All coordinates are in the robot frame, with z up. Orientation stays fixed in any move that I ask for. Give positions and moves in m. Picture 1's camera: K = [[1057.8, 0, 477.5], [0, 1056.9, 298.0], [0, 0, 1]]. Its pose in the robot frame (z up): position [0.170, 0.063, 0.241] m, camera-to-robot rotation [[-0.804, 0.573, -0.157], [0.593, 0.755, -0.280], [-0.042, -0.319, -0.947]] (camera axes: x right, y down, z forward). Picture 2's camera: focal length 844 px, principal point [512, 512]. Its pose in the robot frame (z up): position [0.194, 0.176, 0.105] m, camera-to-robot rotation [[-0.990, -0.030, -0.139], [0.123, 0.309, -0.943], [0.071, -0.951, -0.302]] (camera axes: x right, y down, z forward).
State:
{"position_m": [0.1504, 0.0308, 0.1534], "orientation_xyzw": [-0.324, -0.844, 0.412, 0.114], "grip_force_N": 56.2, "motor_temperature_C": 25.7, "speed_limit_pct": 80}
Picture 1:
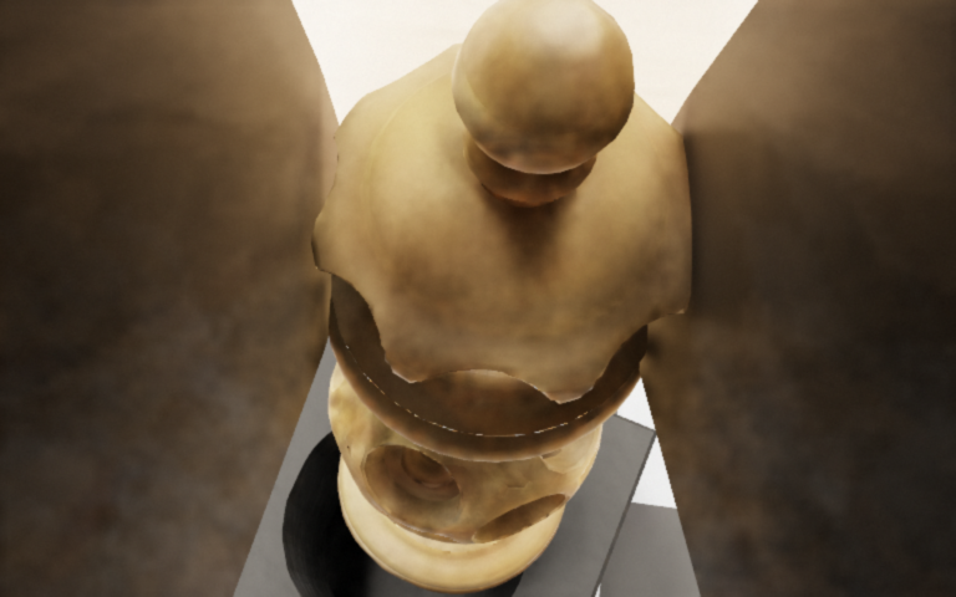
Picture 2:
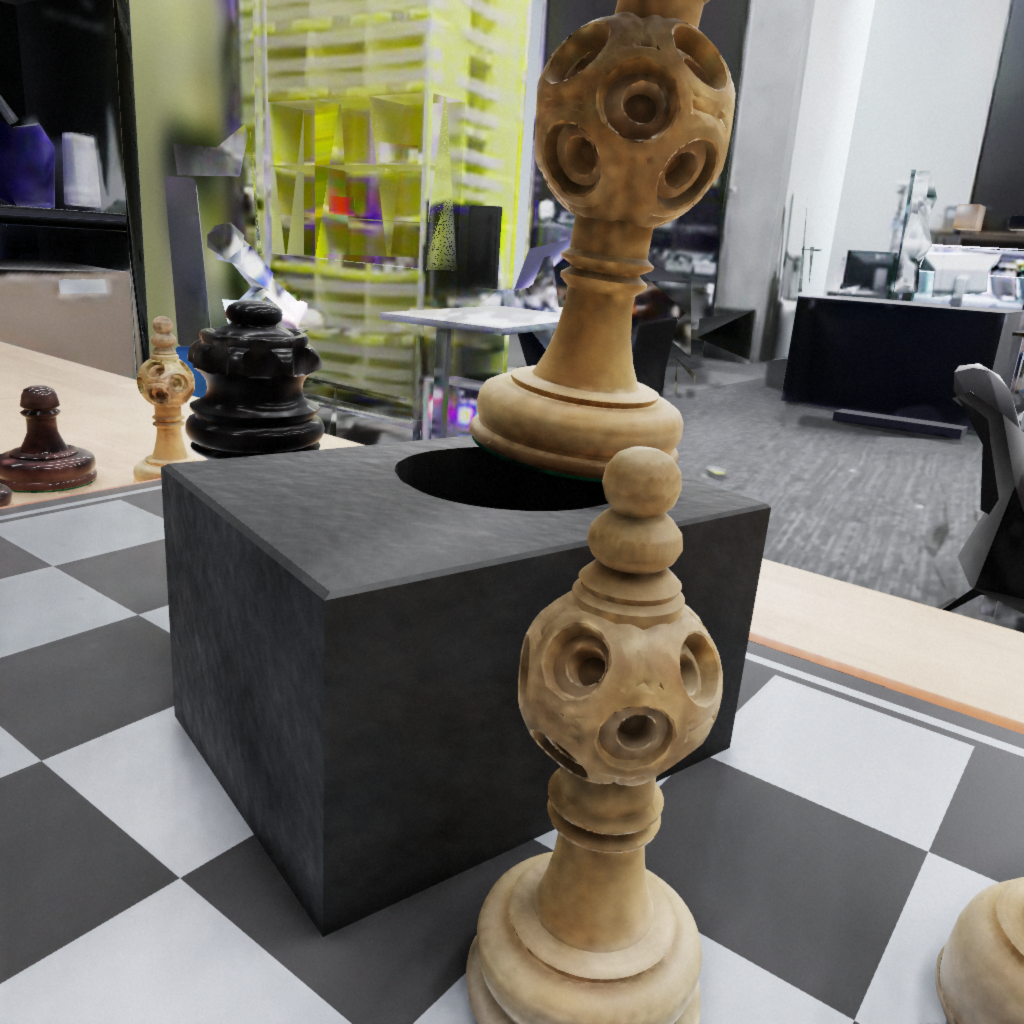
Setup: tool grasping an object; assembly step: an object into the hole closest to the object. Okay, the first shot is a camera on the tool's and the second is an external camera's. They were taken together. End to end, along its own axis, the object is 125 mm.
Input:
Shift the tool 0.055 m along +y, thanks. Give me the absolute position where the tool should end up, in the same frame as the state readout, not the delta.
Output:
[0.1504, 0.0858, 0.1534]
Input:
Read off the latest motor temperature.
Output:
25.7 C
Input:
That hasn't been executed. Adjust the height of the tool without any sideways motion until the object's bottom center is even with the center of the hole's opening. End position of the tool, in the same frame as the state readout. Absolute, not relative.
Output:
[0.1504, 0.0308, 0.1489]
